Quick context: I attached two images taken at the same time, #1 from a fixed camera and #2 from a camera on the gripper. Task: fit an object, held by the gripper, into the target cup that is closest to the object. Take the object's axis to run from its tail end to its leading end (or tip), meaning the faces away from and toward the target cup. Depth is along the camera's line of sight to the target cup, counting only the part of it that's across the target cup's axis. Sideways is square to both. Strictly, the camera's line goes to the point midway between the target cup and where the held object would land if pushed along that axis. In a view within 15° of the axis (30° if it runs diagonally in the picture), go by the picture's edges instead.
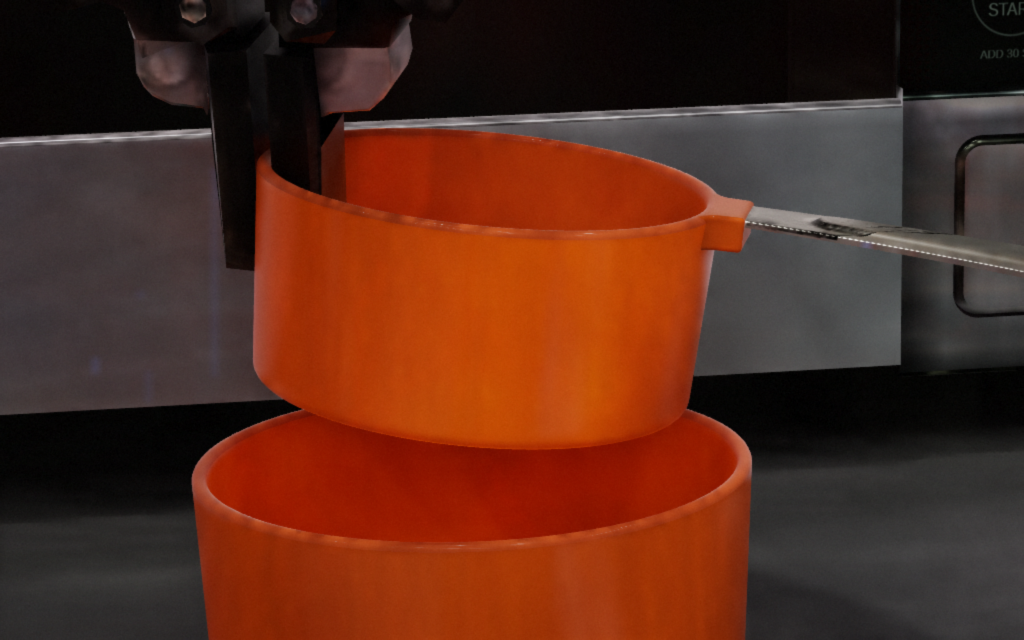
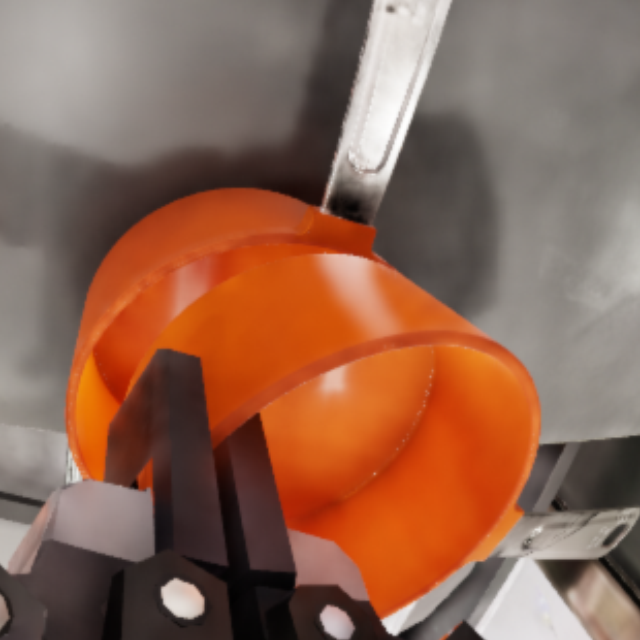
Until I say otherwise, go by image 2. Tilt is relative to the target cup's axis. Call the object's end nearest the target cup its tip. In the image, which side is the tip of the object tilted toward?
Left

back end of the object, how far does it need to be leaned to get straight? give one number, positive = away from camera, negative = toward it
-5.1°

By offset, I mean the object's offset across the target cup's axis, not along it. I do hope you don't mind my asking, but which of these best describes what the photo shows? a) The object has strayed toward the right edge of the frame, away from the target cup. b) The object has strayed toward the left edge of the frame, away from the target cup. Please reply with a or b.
a

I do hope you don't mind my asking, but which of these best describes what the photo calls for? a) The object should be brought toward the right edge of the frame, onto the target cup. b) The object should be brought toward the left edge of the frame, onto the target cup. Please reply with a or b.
b

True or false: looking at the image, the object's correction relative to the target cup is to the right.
False

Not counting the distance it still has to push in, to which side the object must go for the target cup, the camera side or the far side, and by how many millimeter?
To the far side, 7.8 mm.
